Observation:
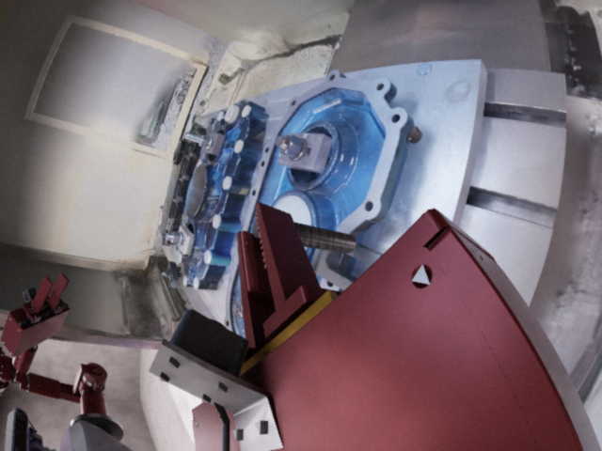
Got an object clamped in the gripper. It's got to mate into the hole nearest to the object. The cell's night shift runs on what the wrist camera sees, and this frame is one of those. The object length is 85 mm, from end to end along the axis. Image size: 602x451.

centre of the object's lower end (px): [348, 243]
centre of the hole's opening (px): [346, 266]
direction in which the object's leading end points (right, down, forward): [0.74, 0.16, 0.66]
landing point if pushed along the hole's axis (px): [357, 245]
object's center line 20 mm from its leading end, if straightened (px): [332, 240]
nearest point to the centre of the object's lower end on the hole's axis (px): [337, 265]
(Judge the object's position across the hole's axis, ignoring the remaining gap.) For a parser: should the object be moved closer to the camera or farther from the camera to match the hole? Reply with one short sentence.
It should be moved farther from the camera.
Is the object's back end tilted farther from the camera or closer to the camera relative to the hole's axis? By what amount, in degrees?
1° closer
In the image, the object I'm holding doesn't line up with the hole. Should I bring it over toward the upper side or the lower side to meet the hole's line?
lower
